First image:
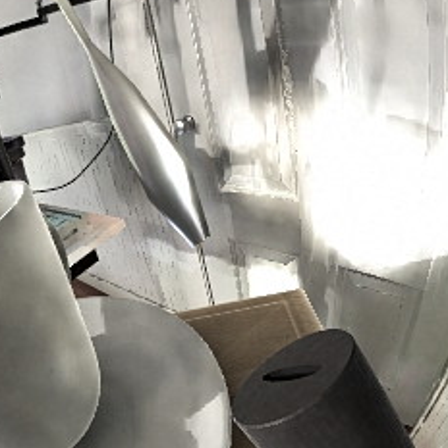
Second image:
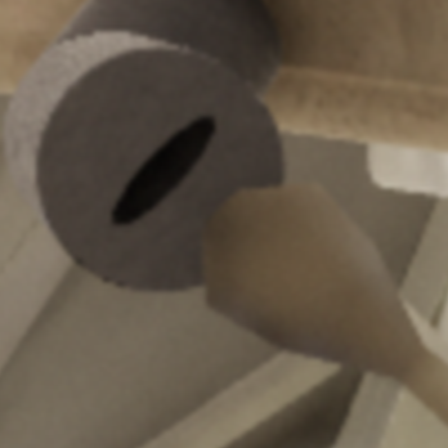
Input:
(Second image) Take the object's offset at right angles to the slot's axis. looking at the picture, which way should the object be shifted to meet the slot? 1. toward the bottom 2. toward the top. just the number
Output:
2
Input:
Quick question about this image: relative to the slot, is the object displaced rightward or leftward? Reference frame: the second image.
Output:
It's displaced rightward.
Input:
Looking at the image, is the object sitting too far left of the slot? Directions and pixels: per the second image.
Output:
No
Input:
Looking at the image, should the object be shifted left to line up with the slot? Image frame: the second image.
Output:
Yes
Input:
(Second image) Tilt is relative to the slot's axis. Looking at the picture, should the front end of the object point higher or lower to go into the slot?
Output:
lower
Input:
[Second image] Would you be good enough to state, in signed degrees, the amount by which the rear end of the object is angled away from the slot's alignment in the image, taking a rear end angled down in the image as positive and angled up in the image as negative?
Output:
+6°
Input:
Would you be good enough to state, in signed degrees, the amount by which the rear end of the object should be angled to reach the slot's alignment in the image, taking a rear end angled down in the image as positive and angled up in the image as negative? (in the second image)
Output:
-6°
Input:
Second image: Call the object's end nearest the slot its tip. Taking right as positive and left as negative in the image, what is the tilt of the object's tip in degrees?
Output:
-5°
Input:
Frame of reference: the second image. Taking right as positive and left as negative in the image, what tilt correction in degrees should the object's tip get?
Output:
5°
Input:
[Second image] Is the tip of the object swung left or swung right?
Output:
It's swung left.
